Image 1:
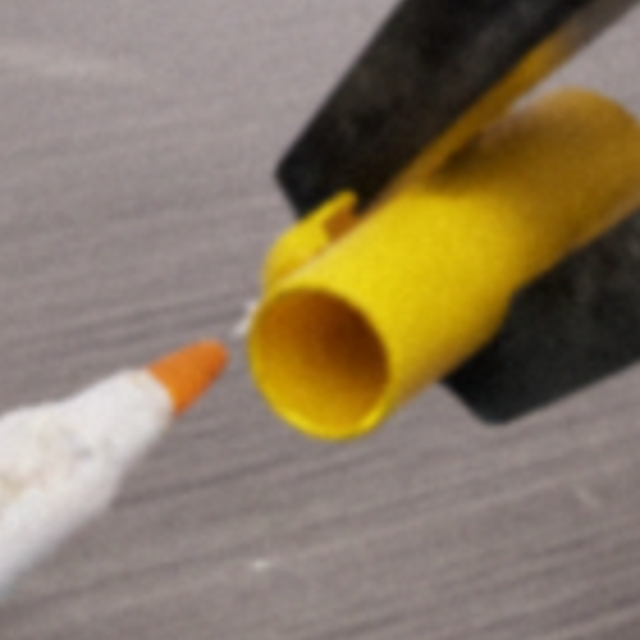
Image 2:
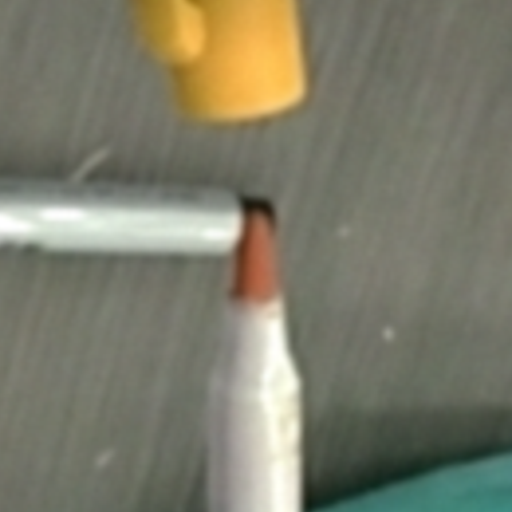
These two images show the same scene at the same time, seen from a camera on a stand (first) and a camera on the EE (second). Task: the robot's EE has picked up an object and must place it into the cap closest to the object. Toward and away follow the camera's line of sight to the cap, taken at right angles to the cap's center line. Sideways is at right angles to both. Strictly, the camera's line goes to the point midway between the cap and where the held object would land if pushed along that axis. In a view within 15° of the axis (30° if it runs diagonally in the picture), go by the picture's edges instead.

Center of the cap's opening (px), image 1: (320,361)
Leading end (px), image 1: (220,350)
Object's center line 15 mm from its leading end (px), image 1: (59,465)
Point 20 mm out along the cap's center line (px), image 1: (149,491)
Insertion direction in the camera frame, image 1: [0.38, -0.25, 0.89]
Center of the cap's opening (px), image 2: (240,101)
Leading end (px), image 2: (254,213)
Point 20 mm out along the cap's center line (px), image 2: (271,316)
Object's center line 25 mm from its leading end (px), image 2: (253,467)
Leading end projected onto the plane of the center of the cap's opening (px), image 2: (239,115)
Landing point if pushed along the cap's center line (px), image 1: (289,301)
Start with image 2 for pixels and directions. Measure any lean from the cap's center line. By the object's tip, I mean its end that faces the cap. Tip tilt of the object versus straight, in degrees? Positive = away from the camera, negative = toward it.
-2°
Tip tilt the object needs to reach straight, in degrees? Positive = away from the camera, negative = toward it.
+2°
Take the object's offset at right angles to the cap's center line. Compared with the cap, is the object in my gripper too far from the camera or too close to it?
It's too close to the camera.
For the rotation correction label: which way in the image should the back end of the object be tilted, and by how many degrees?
Right, 8°
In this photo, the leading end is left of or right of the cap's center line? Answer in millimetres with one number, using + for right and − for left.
0
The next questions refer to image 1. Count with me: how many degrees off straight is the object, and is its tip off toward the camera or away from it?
8 degrees, toward the camera.
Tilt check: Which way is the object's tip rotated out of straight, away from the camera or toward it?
The tip is rotated 8° toward the camera.
